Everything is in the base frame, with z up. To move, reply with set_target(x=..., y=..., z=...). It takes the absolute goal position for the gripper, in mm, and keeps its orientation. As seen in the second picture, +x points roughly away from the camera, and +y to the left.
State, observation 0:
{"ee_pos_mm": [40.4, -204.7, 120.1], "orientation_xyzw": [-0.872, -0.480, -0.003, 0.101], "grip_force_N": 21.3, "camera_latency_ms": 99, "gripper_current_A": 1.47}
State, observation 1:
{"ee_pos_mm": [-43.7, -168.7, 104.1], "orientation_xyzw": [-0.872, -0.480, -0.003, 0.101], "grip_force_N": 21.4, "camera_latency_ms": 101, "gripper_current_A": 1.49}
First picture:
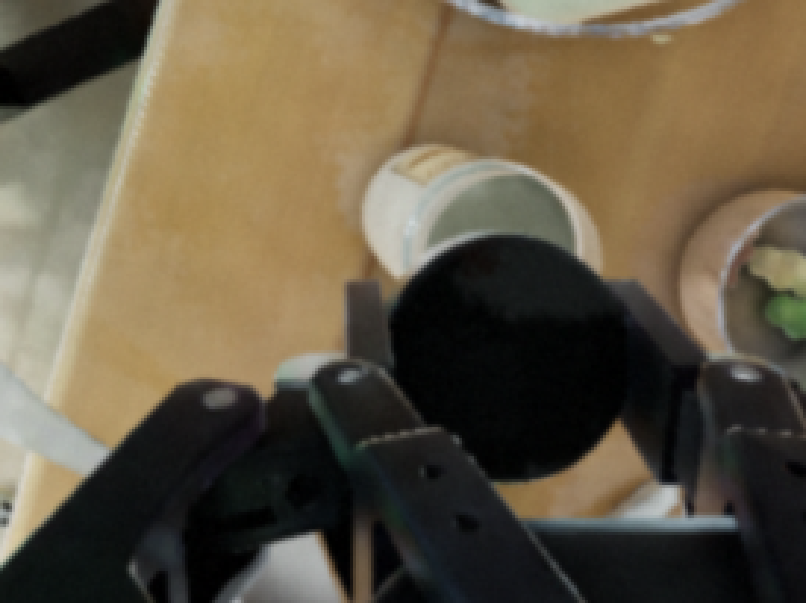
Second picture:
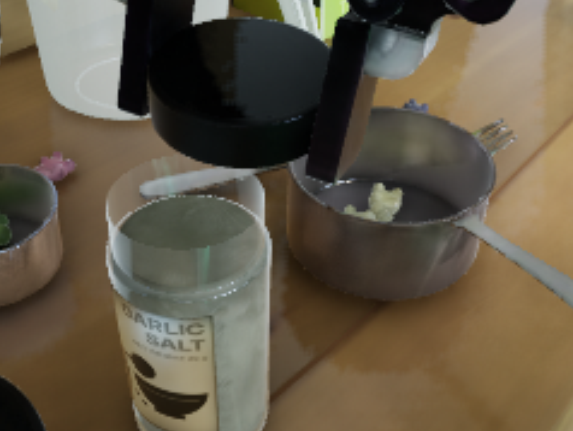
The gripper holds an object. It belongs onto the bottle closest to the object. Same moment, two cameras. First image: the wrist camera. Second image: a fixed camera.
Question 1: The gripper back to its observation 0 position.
set_target(x=40.4, y=-204.7, z=120.1)
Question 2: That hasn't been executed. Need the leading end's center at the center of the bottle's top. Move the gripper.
set_target(x=-47.3, y=-153.3, z=68.1)
